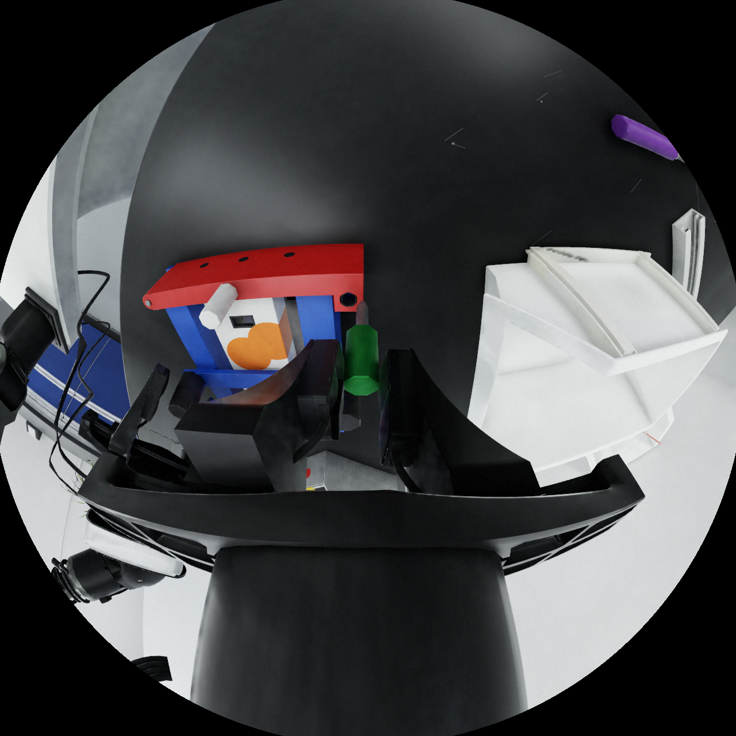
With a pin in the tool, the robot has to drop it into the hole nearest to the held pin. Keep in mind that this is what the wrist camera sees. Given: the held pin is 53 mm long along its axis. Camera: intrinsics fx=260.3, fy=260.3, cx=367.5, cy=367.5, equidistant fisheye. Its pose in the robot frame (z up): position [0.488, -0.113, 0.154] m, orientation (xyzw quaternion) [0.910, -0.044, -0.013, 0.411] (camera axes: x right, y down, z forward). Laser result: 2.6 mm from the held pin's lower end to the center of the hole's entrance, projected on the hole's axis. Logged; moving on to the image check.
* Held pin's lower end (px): (362, 302)
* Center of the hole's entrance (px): (348, 300)
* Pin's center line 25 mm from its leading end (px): (361, 336)
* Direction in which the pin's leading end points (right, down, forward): [0.00, -0.80, 0.60]
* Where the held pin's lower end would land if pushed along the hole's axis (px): (362, 299)
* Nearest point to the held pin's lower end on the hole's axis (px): (348, 302)
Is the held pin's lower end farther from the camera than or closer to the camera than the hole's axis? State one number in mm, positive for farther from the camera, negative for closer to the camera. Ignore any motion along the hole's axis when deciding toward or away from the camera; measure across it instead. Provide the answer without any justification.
-1
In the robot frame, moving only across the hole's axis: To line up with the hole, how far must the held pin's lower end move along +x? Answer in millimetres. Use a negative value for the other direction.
-8
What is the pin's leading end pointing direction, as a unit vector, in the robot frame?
[0.02, 0.07, -1.00]
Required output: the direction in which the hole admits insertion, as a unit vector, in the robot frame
[0.00, 0.00, -1.00]
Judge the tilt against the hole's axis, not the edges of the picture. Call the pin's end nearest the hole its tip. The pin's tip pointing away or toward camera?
toward
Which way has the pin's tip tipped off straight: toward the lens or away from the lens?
Toward the lens, by 4°.
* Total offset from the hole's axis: 8 mm
